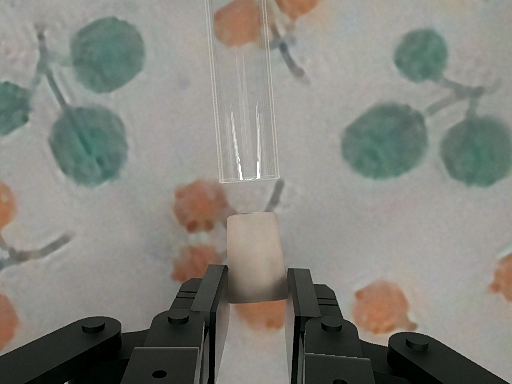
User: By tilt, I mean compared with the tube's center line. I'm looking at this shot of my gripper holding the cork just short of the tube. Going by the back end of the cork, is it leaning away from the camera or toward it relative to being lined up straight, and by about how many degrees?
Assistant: Toward the camera, 11°
